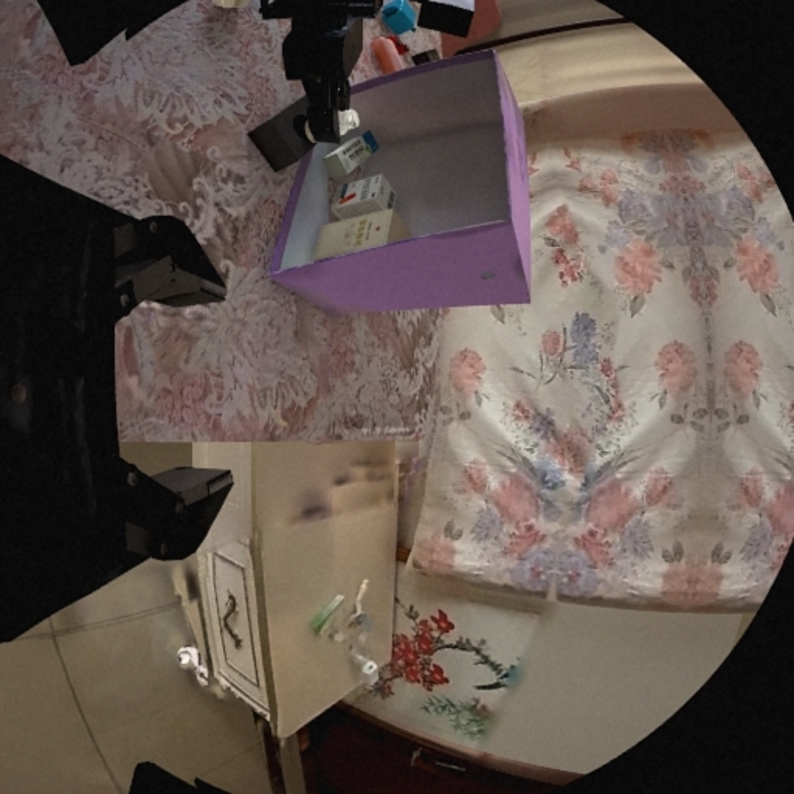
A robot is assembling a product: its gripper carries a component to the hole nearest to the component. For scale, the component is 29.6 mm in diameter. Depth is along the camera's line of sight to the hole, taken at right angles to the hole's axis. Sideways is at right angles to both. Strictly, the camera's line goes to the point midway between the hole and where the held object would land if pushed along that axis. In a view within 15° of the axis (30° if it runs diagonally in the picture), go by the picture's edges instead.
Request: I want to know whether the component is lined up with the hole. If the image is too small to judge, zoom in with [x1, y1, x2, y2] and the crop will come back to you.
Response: [250, 30, 410, 190]
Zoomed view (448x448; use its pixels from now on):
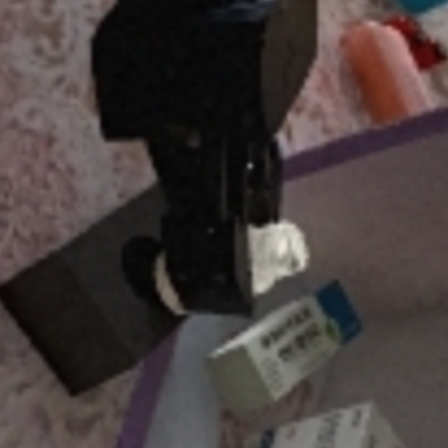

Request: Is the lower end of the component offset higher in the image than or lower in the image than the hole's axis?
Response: Lower

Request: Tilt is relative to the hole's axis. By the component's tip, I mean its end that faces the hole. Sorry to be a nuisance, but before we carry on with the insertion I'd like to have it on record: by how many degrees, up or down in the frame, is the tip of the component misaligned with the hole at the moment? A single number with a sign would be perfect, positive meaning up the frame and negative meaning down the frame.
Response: +7°

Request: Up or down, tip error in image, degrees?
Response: Up 7°

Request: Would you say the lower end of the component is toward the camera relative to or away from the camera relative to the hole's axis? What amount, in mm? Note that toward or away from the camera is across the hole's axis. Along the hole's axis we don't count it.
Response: Unclear from this view: probably between 1.0 mm away and 14.0 mm away. I'd look again from closer, or from another side.
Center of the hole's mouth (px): (152, 271)
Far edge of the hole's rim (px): (175, 260)
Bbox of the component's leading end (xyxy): [152, 252, 193, 315]
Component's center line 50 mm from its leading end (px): (281, 249)
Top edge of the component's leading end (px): (161, 252)
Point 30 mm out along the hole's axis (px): (209, 243)
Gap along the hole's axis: 3.4 mm
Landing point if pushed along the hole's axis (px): (167, 286)
